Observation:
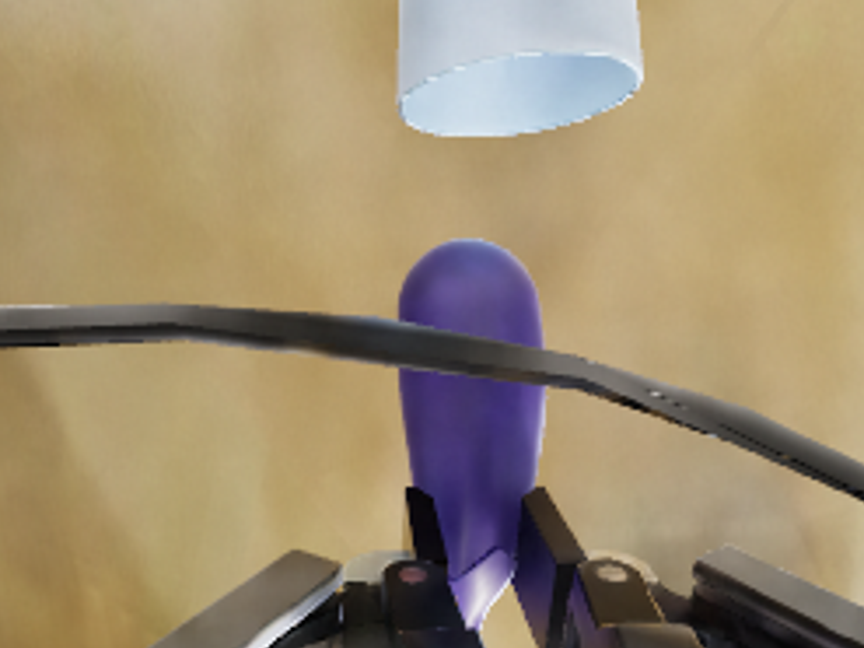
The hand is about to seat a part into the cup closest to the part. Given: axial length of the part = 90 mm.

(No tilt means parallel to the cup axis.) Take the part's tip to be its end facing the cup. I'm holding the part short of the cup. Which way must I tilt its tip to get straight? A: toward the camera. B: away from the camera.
A

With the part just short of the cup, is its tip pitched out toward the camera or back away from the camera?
Back away from the camera

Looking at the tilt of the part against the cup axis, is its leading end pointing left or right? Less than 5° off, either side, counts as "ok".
ok

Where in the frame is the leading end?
(463, 240)

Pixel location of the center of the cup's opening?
(517, 100)

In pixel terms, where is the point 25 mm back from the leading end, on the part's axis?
(468, 361)

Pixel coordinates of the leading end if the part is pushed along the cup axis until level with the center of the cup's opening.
(457, 105)

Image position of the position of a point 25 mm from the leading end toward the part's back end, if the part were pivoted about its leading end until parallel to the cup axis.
(468, 362)
